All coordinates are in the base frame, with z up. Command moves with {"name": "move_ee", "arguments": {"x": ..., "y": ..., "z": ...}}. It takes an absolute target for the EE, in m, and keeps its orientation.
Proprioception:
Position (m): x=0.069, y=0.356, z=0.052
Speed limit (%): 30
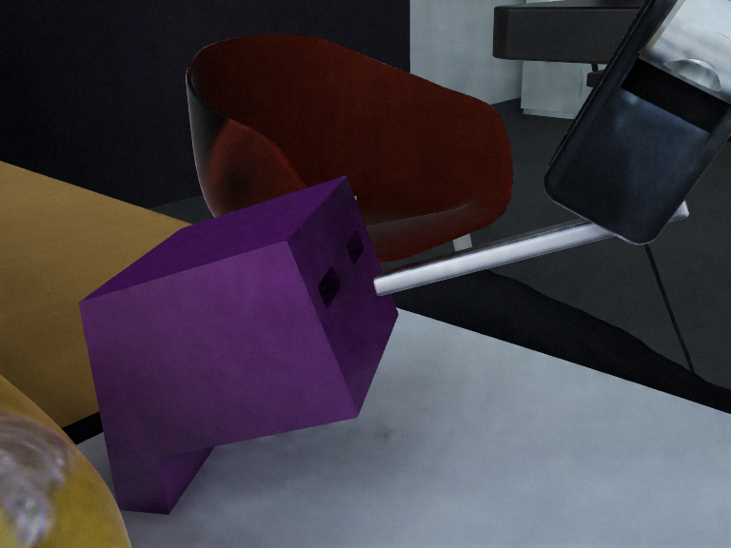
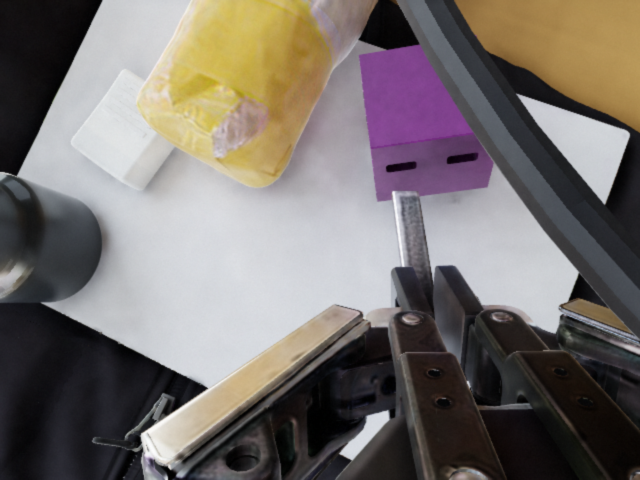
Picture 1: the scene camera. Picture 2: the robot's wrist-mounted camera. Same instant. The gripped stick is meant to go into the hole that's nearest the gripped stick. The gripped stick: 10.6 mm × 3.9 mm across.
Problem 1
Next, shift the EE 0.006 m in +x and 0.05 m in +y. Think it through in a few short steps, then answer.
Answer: Now at x=0.069, y=0.356, z=0.052
Move by x=0.006, y=0.050, z=0.000
x: 0.069 + 0.006 = 0.075
y: 0.356 + 0.050 = 0.406
z: 0.052 + 0.000 = 0.052
Final answer: {"name": "move_ee", "arguments": {"x": 0.075, "y": 0.406, "z": 0.052}}
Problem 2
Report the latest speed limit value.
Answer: 30%
